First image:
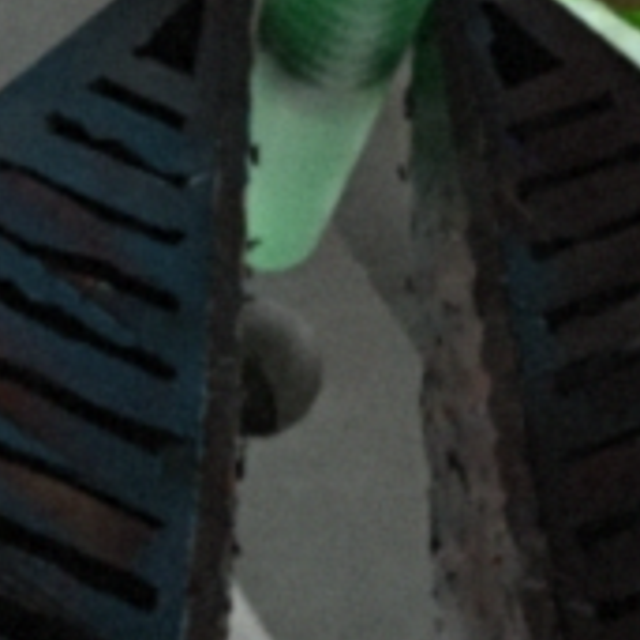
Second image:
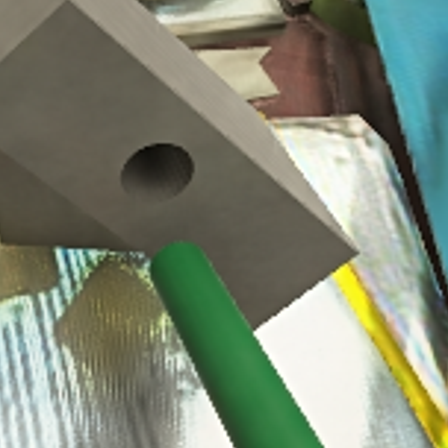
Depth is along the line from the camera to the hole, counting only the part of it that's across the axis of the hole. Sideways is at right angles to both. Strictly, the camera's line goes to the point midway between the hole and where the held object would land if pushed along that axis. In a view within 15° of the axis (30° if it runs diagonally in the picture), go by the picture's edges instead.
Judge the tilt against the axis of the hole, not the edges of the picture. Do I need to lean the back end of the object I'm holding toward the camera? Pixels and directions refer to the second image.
No.
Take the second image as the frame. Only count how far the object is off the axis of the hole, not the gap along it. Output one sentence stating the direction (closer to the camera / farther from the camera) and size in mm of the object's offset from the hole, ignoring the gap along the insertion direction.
The object is 7.7 mm farther from the camera.
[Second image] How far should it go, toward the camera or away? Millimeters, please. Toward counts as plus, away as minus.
+7.7 mm
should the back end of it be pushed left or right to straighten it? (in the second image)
left
